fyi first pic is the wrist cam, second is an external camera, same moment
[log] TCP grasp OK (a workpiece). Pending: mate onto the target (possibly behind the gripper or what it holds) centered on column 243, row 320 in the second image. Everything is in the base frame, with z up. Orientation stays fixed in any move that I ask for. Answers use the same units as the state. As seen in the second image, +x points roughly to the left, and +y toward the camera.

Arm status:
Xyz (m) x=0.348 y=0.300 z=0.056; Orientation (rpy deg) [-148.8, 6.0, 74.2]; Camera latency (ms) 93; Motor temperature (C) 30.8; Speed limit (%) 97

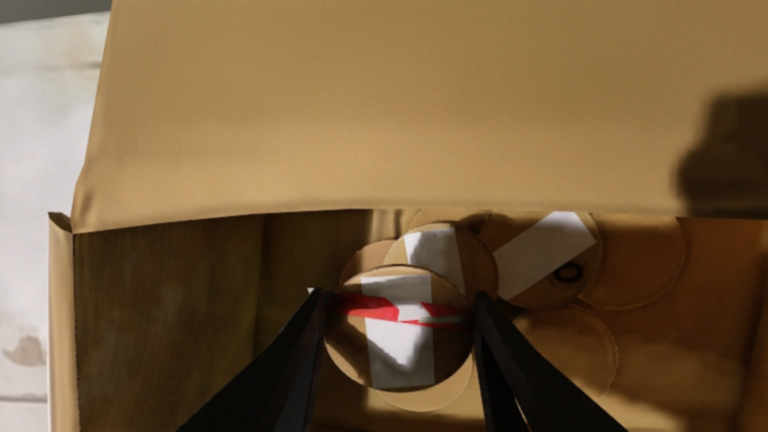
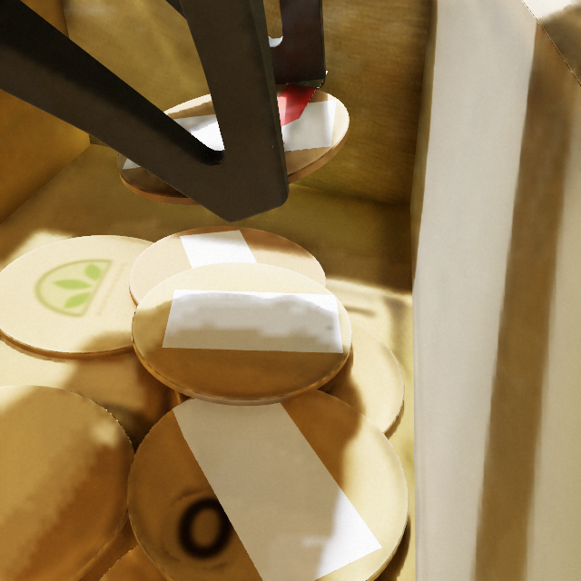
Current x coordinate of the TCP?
0.348
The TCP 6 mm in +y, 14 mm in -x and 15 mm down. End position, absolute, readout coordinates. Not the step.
x=0.334 y=0.306 z=0.041
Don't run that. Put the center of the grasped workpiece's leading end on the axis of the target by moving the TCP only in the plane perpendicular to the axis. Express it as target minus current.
x=-0.003 y=0.017 z=0.000
